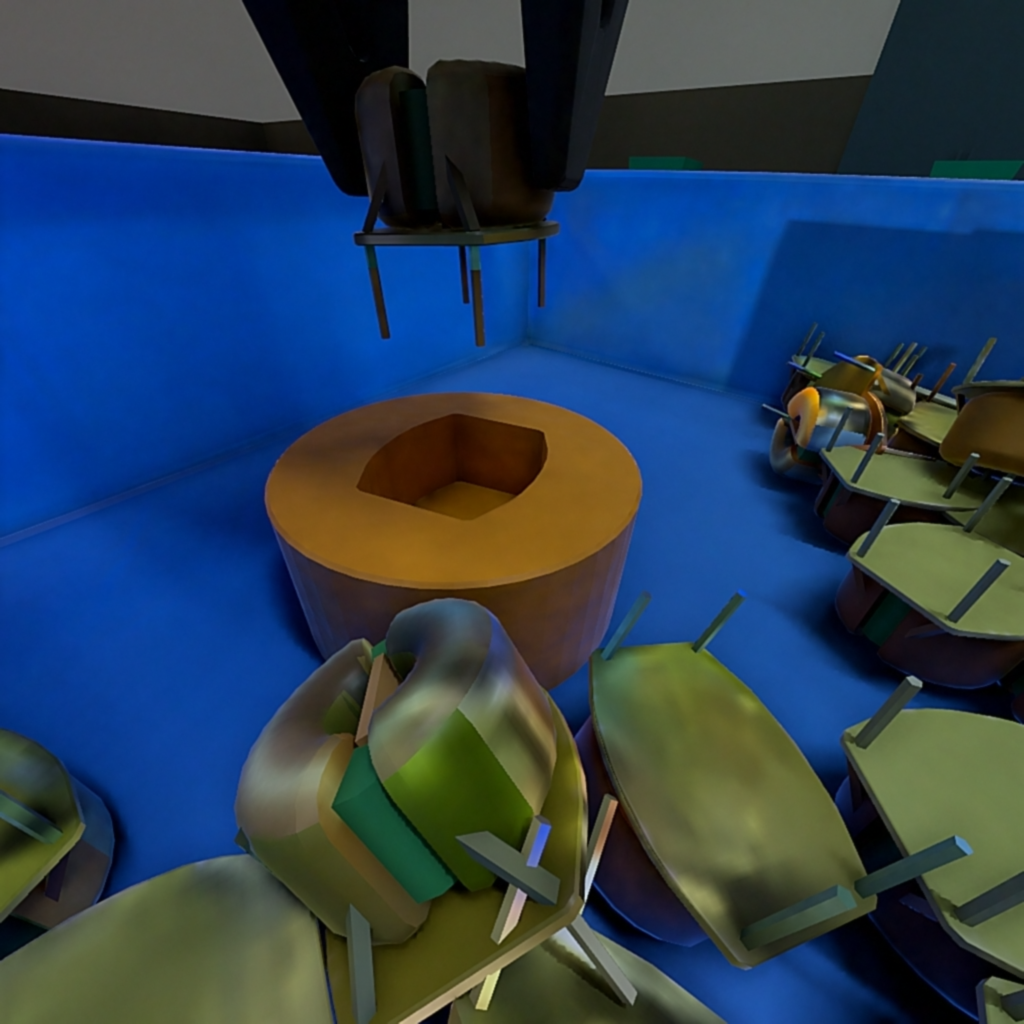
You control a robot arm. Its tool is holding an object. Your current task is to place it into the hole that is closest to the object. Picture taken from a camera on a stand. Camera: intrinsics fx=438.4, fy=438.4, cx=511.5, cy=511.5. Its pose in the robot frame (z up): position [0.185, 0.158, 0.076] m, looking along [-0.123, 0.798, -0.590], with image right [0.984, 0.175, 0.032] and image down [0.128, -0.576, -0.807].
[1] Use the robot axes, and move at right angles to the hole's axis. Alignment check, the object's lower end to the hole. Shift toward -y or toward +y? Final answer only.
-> -y
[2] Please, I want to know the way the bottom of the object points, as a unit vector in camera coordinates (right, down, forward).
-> [0.02, 0.81, 0.58]
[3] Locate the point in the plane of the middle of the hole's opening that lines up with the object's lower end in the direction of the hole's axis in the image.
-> x=474, y=438
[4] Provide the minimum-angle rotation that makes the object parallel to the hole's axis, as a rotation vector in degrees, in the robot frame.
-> [0, 3, 0]
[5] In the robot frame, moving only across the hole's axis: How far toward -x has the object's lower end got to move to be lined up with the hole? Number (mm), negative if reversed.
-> 0.7
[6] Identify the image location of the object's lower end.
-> x=472, y=320
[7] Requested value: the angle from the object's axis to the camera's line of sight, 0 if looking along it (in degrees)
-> 78 degrees
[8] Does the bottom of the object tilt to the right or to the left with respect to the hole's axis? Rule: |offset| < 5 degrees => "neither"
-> neither
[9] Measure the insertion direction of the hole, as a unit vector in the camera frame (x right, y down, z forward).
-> [-0.03, 0.81, 0.59]
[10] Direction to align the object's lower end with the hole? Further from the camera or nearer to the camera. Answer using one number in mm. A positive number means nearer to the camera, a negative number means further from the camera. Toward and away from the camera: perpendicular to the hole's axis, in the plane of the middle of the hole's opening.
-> 7.2
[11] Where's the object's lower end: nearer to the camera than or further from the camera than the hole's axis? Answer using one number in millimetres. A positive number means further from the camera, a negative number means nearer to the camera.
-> 7.2
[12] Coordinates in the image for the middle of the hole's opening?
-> x=460, y=456
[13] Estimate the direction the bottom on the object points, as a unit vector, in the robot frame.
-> [0.06, 0.00, -1.00]
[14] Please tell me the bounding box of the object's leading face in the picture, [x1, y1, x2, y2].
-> [379, 302, 546, 347]
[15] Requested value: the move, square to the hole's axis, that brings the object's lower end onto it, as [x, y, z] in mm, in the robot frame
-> [-0.7, -7.7, 0.0]
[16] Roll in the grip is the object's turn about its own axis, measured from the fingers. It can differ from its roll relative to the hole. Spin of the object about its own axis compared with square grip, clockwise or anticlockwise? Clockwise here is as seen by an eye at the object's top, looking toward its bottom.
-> clockwise
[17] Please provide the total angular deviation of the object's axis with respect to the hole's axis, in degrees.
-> 3 degrees
